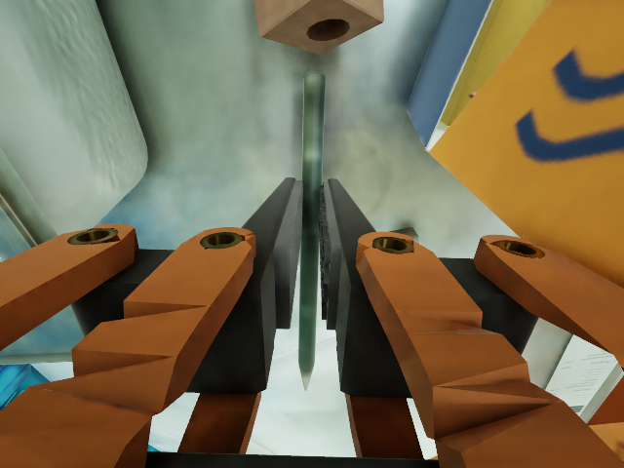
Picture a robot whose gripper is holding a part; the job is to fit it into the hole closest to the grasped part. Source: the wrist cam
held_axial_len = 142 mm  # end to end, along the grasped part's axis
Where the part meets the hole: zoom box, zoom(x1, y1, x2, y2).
zoom(210, 0, 400, 190)
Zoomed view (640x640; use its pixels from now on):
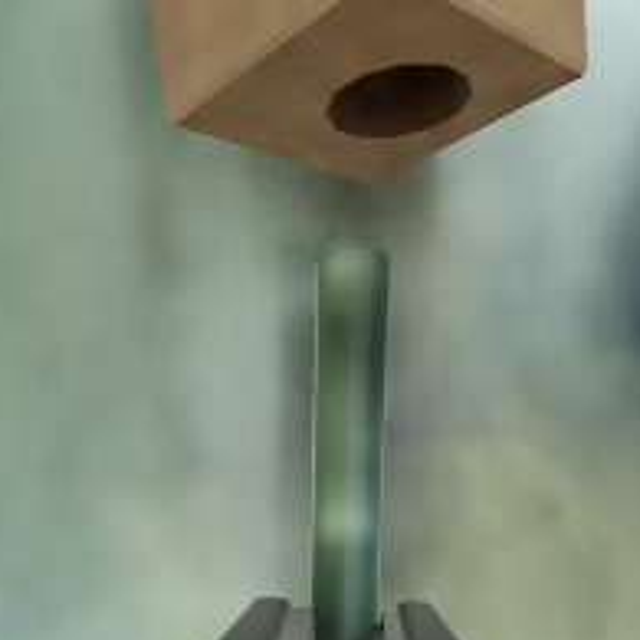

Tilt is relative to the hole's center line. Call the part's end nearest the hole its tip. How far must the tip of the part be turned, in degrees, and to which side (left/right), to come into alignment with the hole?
8 degrees, left

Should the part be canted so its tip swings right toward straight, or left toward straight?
Left

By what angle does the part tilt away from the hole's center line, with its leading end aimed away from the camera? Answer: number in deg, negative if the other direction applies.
+2

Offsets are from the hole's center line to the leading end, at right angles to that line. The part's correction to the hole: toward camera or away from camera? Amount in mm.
Toward camera, 19 mm.
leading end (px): (354, 251)
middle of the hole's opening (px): (398, 103)
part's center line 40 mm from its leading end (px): (343, 615)
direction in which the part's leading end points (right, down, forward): [0.03, -0.97, -0.23]
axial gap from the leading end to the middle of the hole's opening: 6 mm
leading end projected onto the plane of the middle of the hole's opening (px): (348, 195)
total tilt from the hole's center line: 8 degrees
